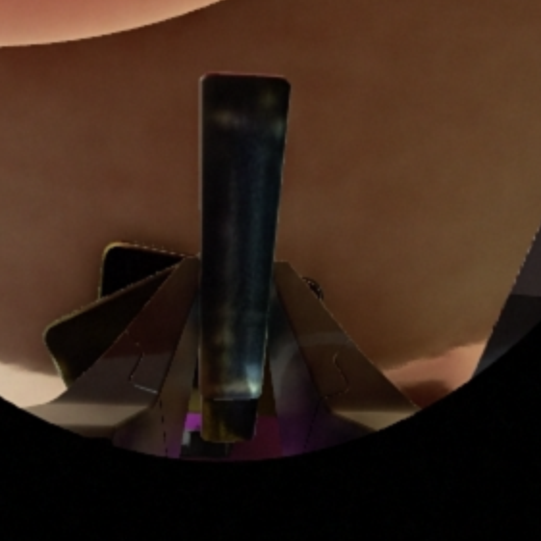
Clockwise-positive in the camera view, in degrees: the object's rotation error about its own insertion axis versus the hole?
-5°

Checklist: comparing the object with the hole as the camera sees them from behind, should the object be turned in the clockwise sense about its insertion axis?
Yes

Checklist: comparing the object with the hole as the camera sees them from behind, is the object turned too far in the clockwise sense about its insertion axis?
No

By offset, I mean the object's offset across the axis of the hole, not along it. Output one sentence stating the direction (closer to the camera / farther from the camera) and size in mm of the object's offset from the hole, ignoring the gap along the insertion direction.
The object is 2.3 mm closer to the camera.

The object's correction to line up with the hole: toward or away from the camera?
Away

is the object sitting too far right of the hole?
yes

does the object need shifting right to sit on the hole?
no

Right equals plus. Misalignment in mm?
8.7 mm
